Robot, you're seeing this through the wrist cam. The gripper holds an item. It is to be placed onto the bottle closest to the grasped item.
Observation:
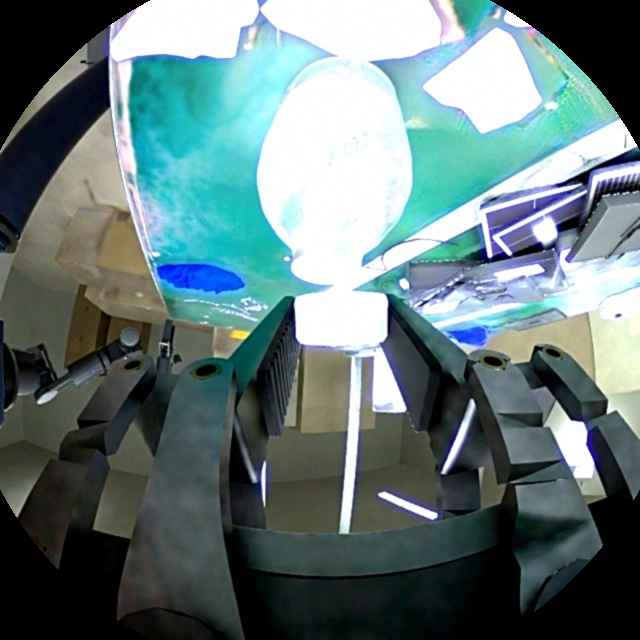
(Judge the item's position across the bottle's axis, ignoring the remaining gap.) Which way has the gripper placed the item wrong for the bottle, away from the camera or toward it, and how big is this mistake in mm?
Toward the camera, 6.0 mm.

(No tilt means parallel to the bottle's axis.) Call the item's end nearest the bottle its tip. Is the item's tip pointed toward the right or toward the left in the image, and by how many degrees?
Toward the left, 3.6°

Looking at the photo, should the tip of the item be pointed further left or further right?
It should be pointed further right.

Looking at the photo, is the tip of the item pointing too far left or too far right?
It's pointing too far left.

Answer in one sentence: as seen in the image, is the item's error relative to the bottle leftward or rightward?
Its error is rightward.

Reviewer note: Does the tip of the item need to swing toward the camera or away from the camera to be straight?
The tip needs to swing 13.6° away from the camera.

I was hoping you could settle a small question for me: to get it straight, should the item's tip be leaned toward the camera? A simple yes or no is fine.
No

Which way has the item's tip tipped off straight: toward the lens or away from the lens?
Toward the lens, by 13.6°.
